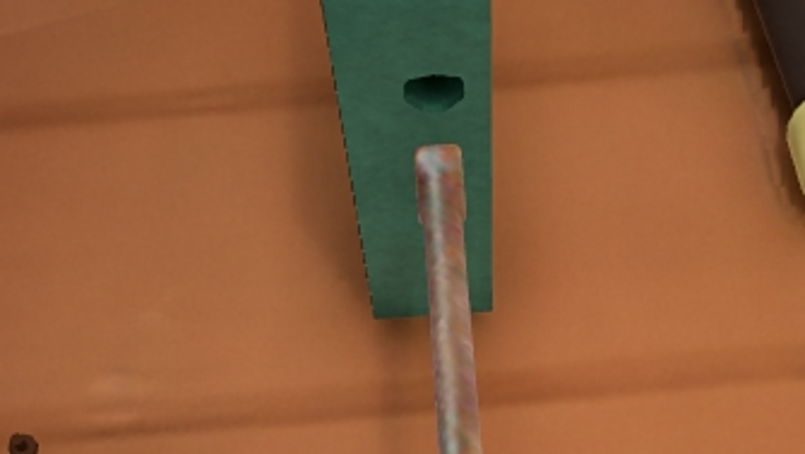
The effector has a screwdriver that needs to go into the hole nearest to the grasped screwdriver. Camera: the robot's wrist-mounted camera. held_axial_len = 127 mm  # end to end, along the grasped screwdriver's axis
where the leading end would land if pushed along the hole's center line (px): (432, 82)
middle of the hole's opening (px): (434, 94)
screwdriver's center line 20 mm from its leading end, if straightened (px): (448, 304)
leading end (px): (437, 151)
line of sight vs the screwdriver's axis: 43°
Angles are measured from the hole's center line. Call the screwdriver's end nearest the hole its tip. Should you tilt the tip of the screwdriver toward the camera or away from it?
toward
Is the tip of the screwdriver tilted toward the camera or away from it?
away
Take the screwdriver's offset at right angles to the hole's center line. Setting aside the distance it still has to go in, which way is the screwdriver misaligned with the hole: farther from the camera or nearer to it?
Nearer
